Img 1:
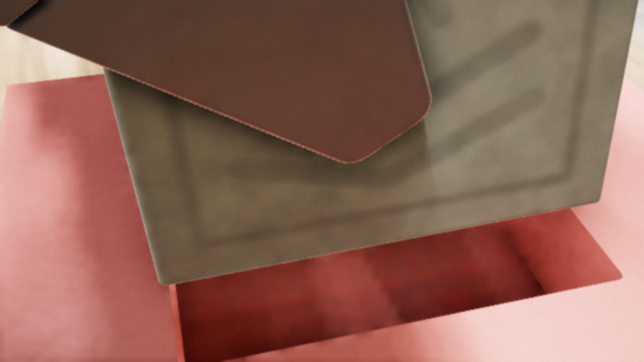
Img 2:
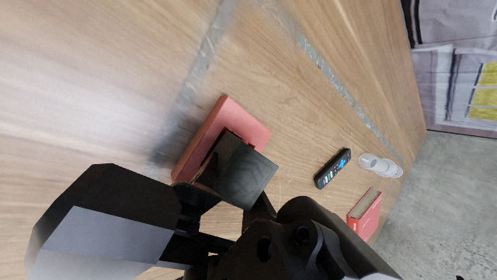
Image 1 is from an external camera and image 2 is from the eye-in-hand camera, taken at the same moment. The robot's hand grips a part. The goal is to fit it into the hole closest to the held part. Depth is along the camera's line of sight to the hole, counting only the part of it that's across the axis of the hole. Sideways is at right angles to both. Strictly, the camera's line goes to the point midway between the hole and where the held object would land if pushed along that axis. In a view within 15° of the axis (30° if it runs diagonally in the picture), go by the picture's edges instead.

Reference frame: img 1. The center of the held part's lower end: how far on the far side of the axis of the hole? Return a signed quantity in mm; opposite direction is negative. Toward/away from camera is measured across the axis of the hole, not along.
0.1

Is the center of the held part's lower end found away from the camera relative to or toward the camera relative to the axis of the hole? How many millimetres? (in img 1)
away, 0.1 mm

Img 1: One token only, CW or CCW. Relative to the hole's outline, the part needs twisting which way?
CCW

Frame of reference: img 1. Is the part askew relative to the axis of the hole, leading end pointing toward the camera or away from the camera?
toward

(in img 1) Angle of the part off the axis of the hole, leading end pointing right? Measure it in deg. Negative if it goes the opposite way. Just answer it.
5

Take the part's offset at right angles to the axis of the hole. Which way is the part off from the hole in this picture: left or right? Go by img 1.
left

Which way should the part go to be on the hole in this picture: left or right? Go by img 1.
right

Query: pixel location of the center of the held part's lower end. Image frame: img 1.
(341, 142)

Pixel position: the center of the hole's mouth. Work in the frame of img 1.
(354, 182)

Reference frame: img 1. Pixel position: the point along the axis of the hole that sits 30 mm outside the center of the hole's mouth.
(363, 7)

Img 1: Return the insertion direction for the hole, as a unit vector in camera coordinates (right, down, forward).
[-0.01, 0.77, 0.64]

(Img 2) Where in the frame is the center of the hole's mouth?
(229, 156)

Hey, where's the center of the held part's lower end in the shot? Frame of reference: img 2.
(230, 160)

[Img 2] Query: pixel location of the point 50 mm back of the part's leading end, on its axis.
(244, 178)

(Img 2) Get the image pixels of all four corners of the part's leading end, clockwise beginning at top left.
(226, 130), (257, 151), (233, 186), (199, 169)

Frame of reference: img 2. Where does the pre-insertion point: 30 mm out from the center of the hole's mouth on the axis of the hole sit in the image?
(239, 165)

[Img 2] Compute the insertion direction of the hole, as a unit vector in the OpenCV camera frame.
[-0.51, -0.25, 0.82]

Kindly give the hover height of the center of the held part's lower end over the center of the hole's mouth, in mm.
7.7 mm

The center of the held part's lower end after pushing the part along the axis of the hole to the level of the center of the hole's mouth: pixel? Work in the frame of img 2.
(227, 157)

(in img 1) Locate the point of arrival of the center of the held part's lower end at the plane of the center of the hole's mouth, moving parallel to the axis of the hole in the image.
(339, 181)
